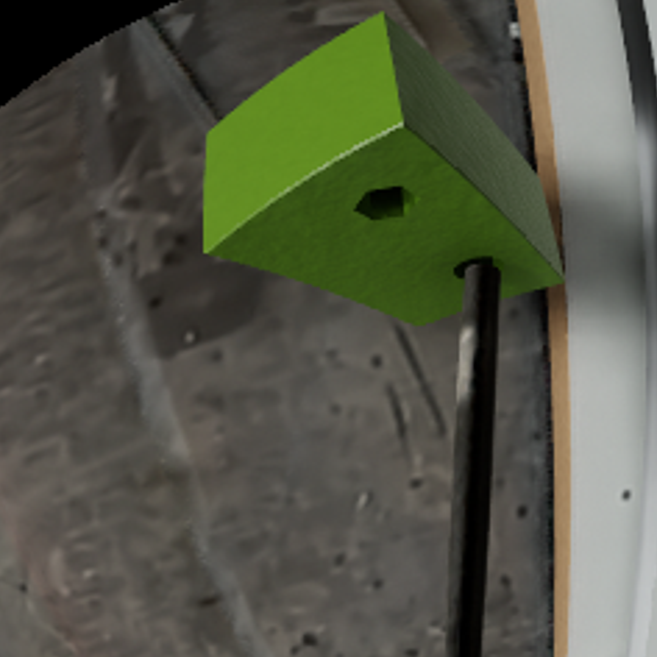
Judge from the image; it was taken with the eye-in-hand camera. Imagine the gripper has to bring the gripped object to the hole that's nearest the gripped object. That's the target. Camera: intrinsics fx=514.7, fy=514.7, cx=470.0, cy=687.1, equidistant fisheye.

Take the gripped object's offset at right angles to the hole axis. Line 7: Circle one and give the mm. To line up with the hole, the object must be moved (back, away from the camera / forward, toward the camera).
Back, away from the camera, 4.2 mm
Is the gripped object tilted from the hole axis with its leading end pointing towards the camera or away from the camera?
away
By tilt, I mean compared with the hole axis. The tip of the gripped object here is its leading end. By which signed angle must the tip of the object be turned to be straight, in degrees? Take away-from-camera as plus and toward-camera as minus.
-7°
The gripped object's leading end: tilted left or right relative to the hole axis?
right
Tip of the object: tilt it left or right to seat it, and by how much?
Left by 10°
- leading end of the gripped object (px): (482,273)
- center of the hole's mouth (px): (479,268)
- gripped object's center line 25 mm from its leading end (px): (476,383)
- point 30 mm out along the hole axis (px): (502,400)
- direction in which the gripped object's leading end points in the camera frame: [0.05, -0.98, -0.19]
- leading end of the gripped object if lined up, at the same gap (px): (481,282)
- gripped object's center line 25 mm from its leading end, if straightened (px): (503,387)
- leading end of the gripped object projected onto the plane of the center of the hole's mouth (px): (480,259)
